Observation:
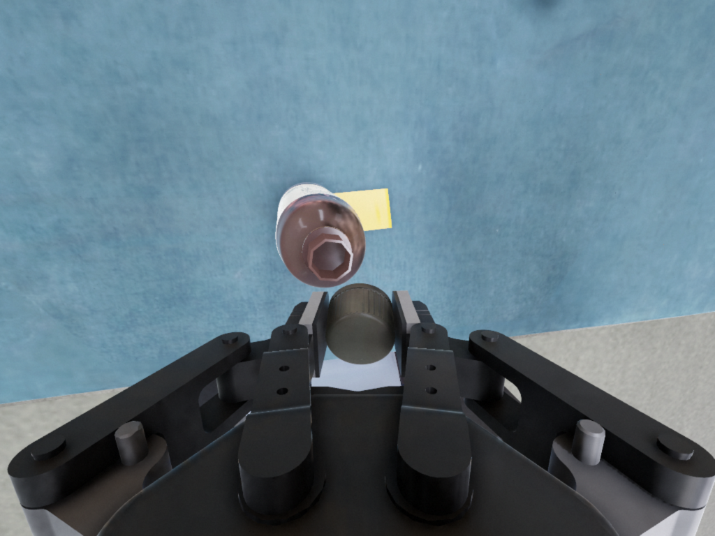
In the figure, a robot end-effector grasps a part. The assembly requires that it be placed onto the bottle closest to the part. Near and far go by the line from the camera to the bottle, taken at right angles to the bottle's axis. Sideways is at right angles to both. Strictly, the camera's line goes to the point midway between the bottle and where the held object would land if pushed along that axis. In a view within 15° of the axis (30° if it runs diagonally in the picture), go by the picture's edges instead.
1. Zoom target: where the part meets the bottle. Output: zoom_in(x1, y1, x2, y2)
zoom_in(240, 200, 420, 380)
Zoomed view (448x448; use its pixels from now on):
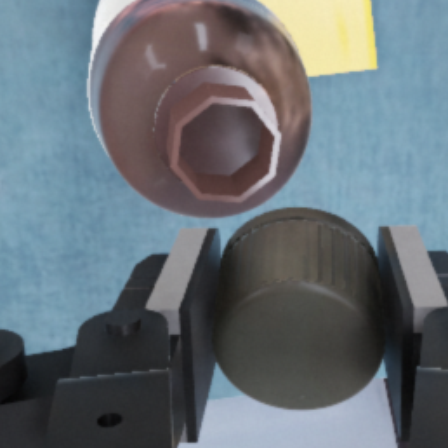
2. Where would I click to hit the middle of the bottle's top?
(226, 150)
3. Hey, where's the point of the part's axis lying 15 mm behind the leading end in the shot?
(298, 332)
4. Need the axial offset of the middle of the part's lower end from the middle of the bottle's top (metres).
0.0381 m
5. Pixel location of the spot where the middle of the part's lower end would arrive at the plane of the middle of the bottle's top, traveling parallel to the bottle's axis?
(262, 206)
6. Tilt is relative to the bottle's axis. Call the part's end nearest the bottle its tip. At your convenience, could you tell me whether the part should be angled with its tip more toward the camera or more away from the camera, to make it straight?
Away
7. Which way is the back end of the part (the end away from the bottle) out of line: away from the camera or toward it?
Away from the camera
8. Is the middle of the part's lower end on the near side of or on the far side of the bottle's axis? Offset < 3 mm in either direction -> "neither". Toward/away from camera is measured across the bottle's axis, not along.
far side
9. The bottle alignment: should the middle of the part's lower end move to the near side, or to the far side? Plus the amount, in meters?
near side, 0.0158 m
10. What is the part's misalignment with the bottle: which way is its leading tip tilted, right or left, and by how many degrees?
Right, 19 degrees
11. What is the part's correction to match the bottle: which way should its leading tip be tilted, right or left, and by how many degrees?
Left, 19 degrees
